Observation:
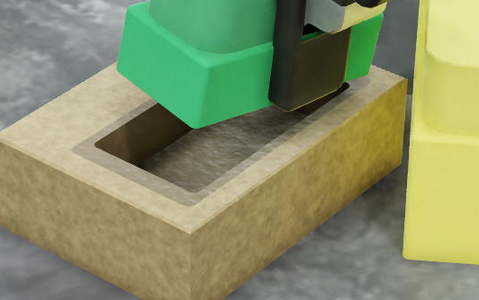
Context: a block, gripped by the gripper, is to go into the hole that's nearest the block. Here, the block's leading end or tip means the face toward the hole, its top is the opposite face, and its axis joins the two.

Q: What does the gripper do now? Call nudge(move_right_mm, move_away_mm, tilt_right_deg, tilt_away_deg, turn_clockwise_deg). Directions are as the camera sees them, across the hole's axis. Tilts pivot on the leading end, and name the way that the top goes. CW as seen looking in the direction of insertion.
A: nudge(-5.0, -4.2, -10, -1, -9)
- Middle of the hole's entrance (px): (224, 114)
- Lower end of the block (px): (244, 71)
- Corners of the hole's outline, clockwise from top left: (91, 145), (251, 43), (352, 85), (195, 194)
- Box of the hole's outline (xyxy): [91, 43, 352, 194]
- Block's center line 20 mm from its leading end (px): (260, 4)
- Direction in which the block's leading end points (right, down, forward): [-0.17, 0.81, 0.56]
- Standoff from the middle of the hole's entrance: 10.6 mm
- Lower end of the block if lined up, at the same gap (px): (225, 79)
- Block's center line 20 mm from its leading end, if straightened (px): (246, 3)
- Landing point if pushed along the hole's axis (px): (244, 106)
